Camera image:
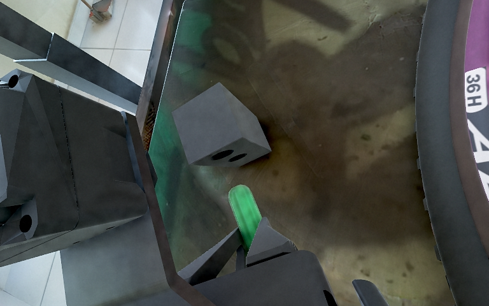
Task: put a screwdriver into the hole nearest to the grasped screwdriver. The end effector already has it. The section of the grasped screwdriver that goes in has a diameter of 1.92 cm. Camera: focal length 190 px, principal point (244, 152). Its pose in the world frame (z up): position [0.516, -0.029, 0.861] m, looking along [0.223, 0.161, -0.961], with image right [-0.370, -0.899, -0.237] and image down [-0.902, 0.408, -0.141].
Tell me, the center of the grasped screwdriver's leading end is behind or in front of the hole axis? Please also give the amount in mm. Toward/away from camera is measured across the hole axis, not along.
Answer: Hard to tell from this view: probably between 0.0 mm and 14.0 mm behind. I'd look again from closer, or from another side.
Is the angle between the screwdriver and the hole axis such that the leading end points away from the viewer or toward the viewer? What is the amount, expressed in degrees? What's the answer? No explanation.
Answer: 2 deg away
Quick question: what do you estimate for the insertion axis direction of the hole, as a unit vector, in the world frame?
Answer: [1.00, 0.00, 0.00]
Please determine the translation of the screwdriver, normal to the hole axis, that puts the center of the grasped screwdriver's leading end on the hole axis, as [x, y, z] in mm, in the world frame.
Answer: [0.0, 0.1, 6.0]
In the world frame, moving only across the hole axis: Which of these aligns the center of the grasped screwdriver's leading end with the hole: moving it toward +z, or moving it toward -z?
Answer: +z
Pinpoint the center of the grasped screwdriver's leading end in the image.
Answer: (236, 186)
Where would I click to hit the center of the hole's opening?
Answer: (222, 155)
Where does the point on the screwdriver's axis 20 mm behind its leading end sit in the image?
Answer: (245, 209)
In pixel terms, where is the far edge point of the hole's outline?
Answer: (223, 157)
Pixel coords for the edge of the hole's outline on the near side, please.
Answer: (220, 151)
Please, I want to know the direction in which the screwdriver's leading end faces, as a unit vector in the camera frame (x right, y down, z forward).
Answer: [-0.38, -0.89, 0.25]
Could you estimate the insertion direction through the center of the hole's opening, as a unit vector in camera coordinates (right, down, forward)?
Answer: [-0.37, -0.90, 0.22]
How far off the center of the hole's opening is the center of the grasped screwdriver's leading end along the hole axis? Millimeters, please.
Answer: 27.2 mm
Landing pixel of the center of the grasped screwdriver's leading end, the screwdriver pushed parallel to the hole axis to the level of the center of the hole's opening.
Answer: (224, 156)
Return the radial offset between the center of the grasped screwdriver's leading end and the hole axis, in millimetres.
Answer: 6.0
